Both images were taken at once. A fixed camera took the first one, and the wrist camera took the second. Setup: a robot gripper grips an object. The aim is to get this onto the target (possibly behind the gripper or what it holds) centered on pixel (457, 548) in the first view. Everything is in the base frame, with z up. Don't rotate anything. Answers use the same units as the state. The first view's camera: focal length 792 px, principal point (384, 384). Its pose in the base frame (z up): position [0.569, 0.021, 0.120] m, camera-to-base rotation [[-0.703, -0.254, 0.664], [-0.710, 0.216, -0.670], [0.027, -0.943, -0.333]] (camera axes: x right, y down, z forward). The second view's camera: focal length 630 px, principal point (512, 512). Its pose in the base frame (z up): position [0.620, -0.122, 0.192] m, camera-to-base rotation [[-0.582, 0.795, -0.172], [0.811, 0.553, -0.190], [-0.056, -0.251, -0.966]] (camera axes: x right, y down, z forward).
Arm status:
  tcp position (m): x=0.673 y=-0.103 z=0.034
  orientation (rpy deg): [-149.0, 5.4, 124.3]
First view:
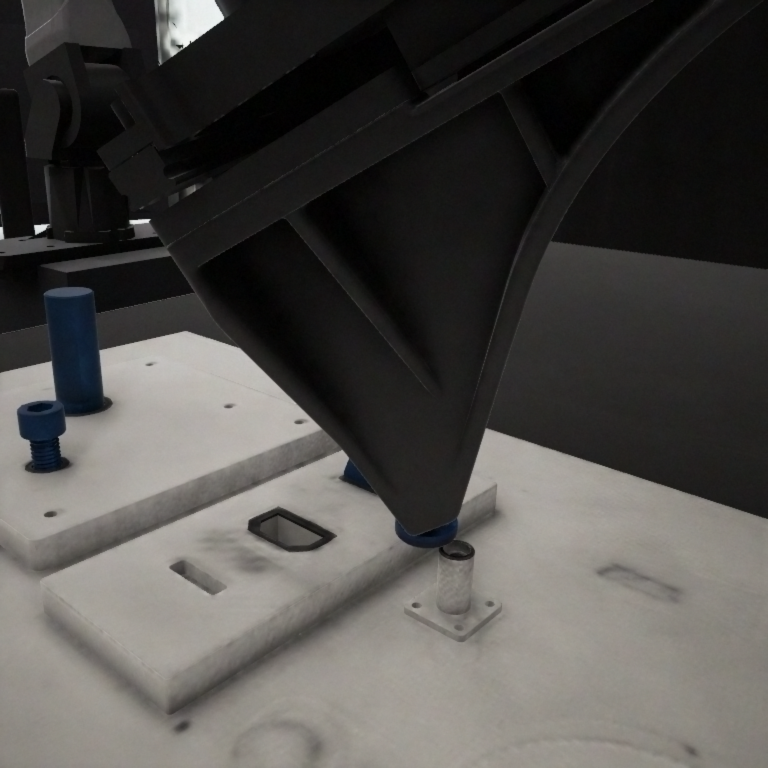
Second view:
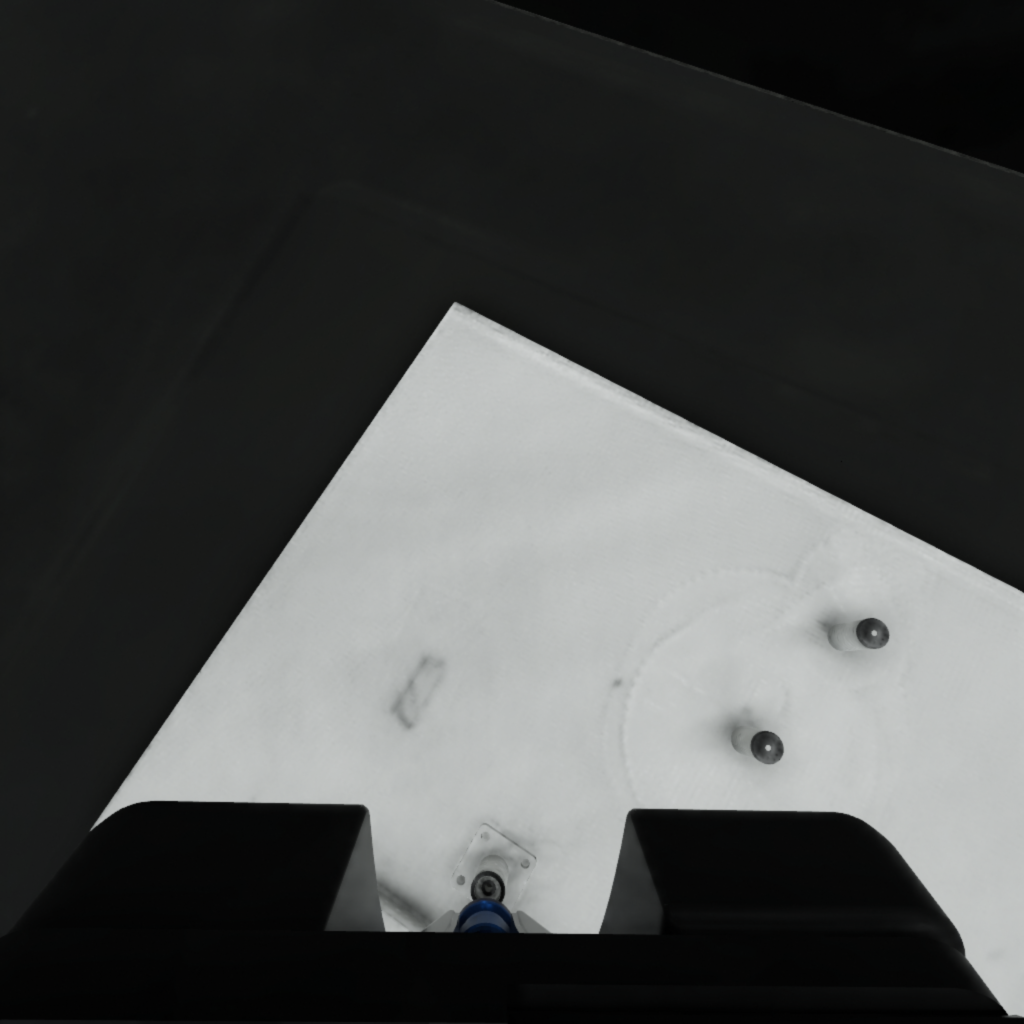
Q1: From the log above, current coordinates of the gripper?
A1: x=0.673 y=-0.103 z=0.034
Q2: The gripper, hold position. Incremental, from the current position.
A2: x=0.000 y=0.000 z=0.000
